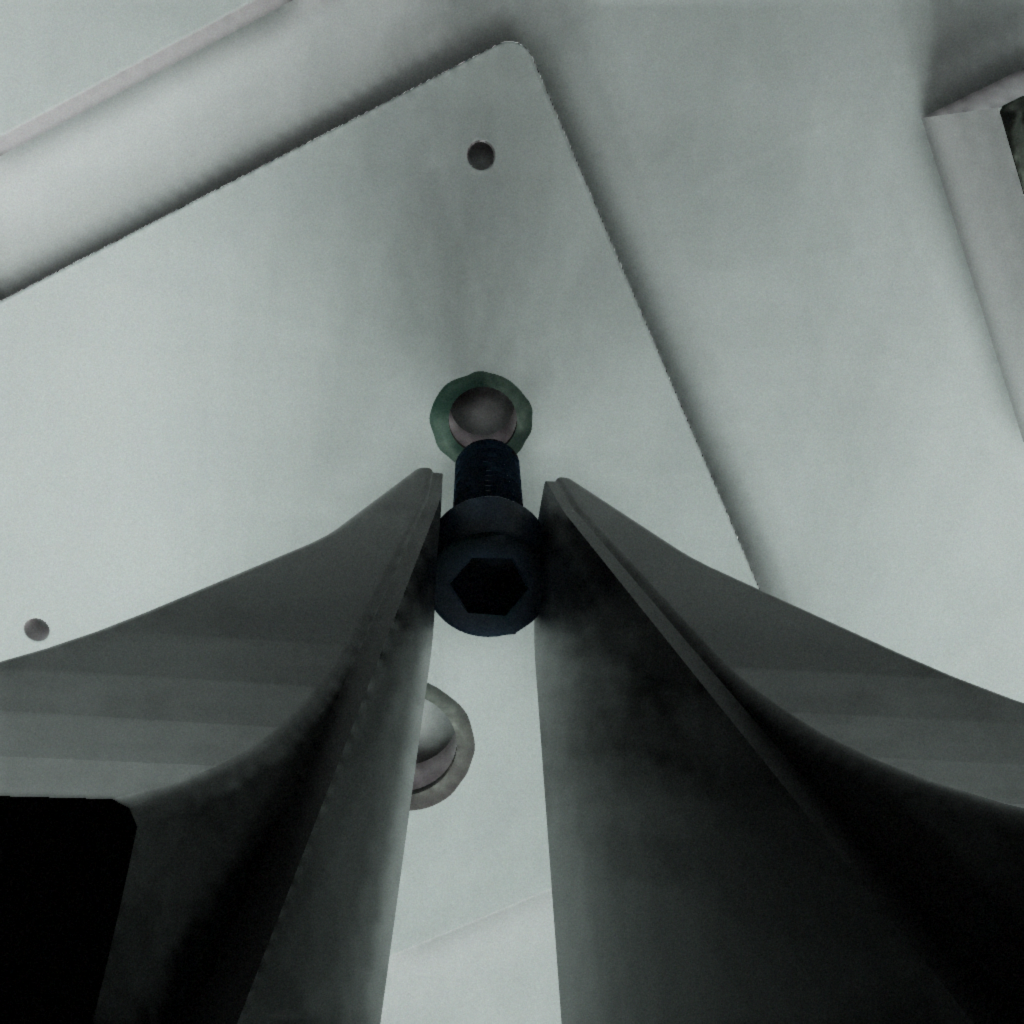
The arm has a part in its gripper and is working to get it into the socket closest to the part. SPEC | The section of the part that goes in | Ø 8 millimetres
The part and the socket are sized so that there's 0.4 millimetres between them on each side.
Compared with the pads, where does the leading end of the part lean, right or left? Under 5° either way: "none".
none
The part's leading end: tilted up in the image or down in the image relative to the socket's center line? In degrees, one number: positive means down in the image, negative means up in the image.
-9
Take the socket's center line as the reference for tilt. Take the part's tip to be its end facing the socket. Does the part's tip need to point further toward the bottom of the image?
Yes
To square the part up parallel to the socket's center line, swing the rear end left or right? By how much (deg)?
Right, 1°
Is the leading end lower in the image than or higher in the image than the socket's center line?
Lower
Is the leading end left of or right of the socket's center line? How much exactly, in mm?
Right, 0.4 mm
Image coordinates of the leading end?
(487, 467)
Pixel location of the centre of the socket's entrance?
(482, 420)
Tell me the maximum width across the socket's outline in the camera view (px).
69 px
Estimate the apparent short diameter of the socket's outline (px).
66 px
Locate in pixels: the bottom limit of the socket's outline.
(483, 454)
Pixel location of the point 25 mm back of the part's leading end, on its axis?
(488, 570)
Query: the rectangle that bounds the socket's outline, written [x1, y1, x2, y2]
[448, 386, 517, 453]
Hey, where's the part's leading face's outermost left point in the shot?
(454, 467)
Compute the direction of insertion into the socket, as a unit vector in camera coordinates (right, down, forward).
[-0.04, -0.31, 0.95]
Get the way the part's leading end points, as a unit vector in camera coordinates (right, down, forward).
[-0.03, -0.46, 0.89]
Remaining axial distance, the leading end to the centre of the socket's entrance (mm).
Can't tell exactly when looking along the axis: probably 0 to 12 mm. A look from the side would settle it.
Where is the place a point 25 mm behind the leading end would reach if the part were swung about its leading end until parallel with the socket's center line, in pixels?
(492, 533)
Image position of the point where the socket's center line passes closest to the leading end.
(483, 433)
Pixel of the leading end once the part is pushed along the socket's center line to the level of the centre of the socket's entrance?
(486, 452)
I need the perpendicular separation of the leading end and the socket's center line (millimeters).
4.4 mm
